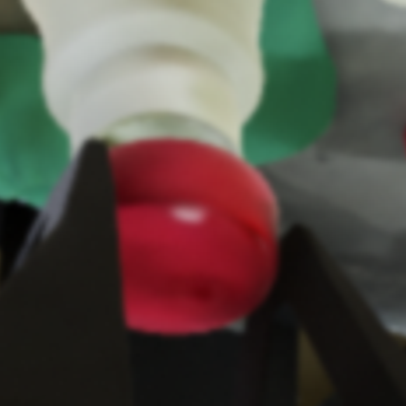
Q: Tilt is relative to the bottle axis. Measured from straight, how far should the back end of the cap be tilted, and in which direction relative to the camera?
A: 5.6°, away from the camera
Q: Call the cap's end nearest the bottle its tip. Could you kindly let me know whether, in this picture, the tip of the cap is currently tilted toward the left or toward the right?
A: The tip is tilted toward the right.
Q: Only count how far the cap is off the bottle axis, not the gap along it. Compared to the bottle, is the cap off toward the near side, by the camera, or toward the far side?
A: Toward the near side, 4.2 mm.
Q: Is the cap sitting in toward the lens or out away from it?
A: in
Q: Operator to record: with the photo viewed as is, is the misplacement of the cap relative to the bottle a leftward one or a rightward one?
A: Rightward
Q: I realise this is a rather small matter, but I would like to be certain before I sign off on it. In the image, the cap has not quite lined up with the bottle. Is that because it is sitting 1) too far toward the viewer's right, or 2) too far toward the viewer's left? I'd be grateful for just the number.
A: 1
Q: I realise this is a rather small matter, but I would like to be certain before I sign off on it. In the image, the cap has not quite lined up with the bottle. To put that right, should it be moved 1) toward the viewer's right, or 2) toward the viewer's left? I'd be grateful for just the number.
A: 2
